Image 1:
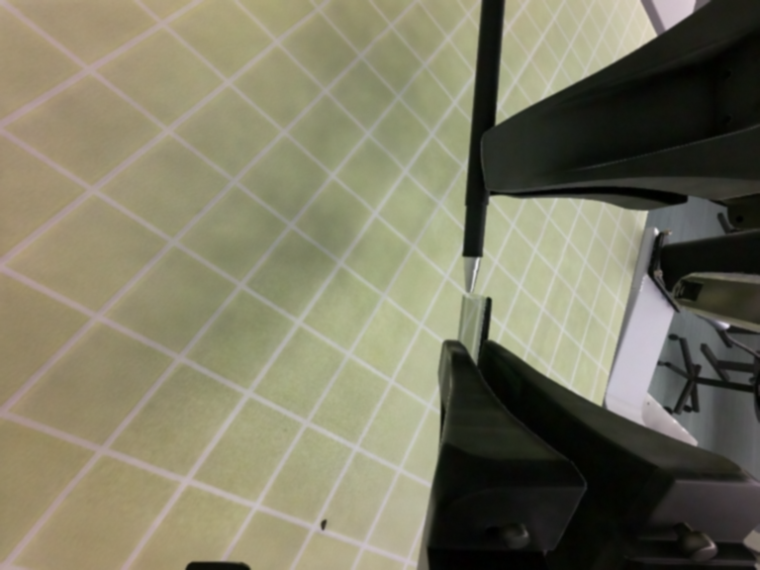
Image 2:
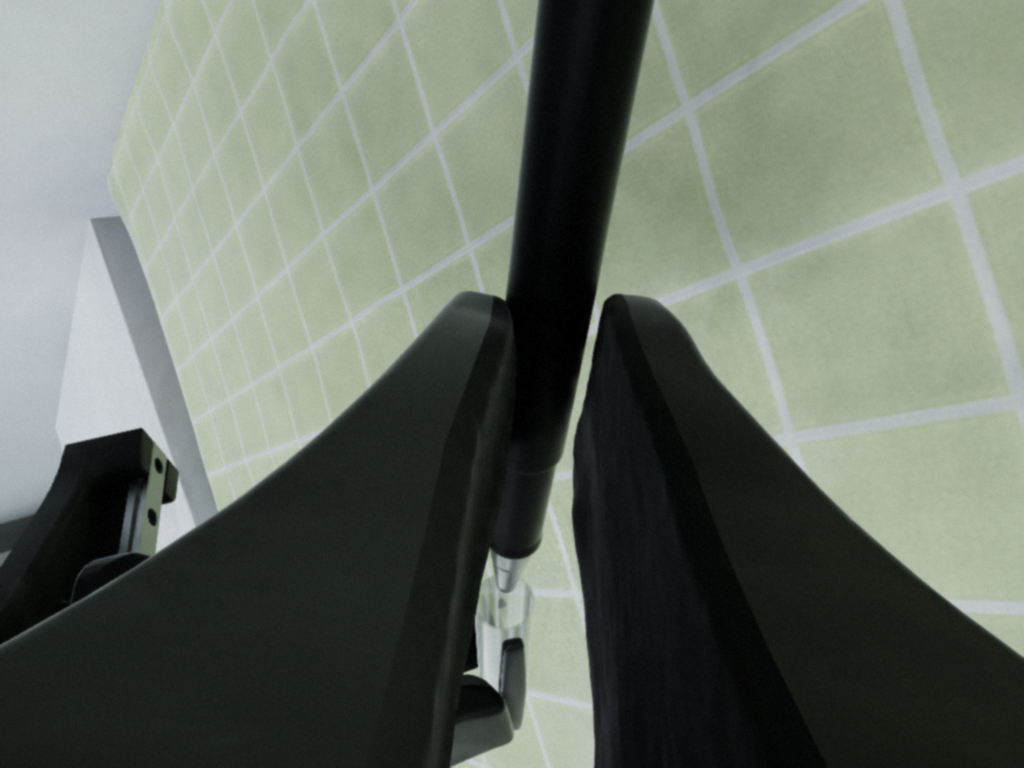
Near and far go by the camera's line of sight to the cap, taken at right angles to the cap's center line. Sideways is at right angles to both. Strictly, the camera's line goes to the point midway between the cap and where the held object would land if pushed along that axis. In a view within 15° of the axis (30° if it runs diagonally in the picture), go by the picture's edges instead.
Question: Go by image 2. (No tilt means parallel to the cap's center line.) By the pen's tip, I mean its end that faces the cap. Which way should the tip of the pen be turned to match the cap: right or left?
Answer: Right

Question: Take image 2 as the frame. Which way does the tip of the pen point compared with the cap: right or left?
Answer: Left

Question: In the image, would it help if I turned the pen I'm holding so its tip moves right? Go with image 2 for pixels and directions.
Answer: Yes

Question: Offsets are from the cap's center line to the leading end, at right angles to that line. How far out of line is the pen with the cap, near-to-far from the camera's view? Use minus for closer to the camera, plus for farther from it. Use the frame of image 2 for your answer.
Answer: +2.1 mm

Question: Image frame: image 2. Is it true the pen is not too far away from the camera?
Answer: No

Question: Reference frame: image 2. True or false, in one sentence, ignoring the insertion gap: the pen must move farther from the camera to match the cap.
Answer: False, it must not move farther from the camera.
